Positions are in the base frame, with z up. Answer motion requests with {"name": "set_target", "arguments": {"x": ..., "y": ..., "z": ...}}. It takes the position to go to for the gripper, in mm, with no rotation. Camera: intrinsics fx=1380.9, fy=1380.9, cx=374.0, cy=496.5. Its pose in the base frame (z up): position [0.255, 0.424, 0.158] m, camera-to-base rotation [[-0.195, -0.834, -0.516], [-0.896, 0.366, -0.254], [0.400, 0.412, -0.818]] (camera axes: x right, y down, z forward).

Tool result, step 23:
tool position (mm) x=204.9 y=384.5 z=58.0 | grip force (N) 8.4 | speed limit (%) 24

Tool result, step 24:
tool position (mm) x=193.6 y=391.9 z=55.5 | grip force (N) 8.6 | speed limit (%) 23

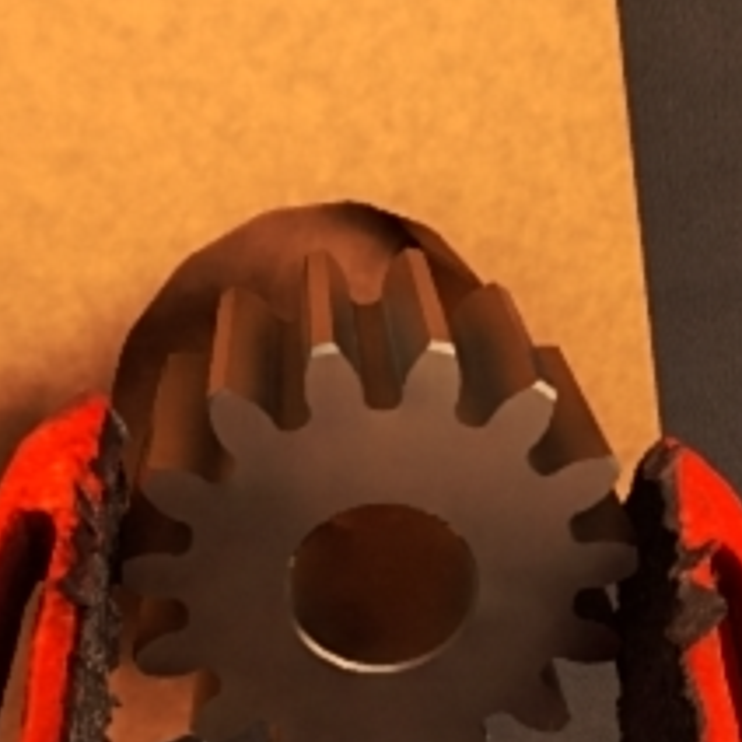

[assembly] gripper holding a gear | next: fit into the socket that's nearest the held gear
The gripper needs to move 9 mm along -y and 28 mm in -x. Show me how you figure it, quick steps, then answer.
Now at x=193.6 y=391.9 z=55.5
Move by x=-28.0 y=-9.0 z=0.0
x: 193.6 - 28.0 = 165.6
y: 391.9 - 9.0 = 382.9
z: 55.5 + 0.0 = 55.5
Answer: {"name": "set_target", "arguments": {"x": 165.6, "y": 382.9, "z": 55.5}}
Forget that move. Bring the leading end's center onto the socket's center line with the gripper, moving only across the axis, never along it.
{"name": "set_target", "arguments": {"x": 193.7, "y": 392.2, "z": 55.5}}
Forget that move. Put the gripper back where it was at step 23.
{"name": "set_target", "arguments": {"x": 204.9, "y": 384.5, "z": 58.0}}
